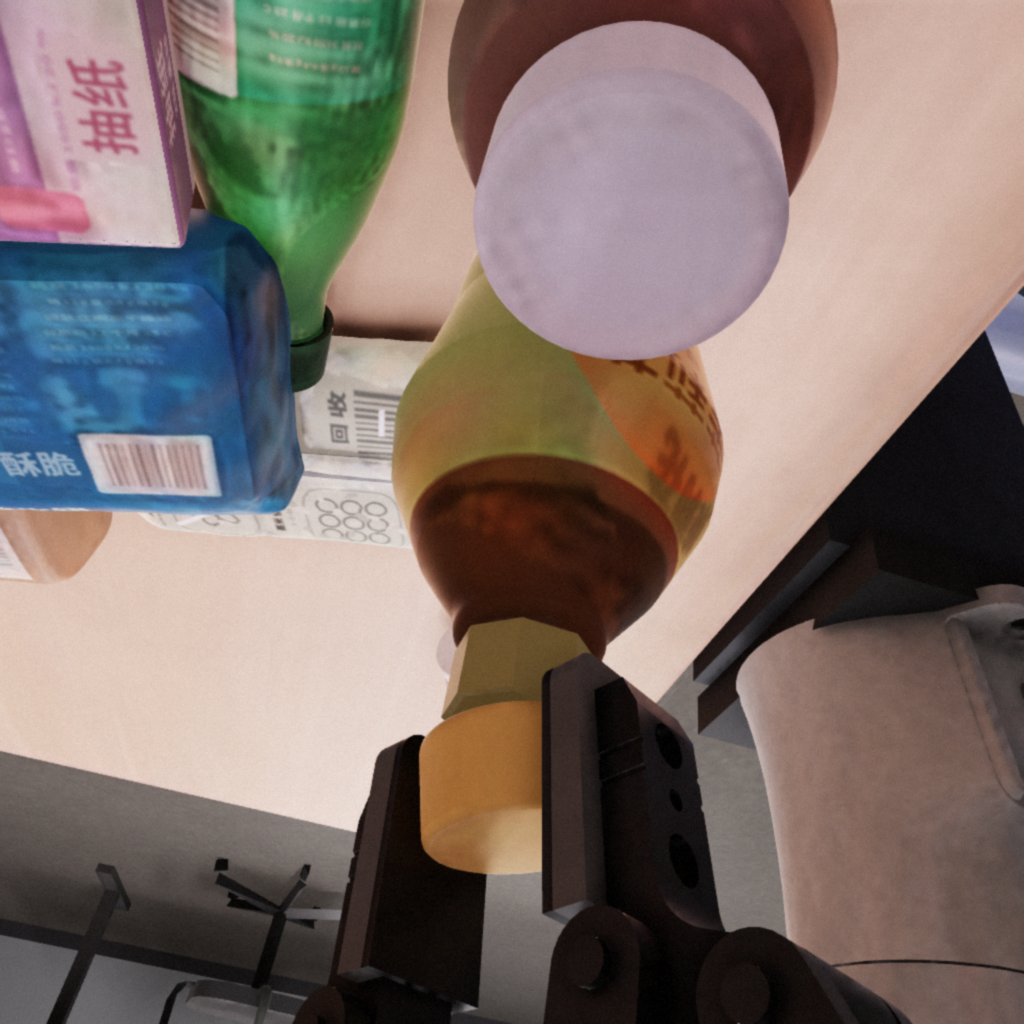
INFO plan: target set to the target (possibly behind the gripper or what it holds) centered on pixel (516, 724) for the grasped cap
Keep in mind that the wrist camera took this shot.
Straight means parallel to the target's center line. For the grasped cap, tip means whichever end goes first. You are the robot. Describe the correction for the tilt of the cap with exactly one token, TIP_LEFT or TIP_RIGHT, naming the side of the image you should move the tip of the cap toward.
TIP_RIGHT
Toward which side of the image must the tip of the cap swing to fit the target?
Right
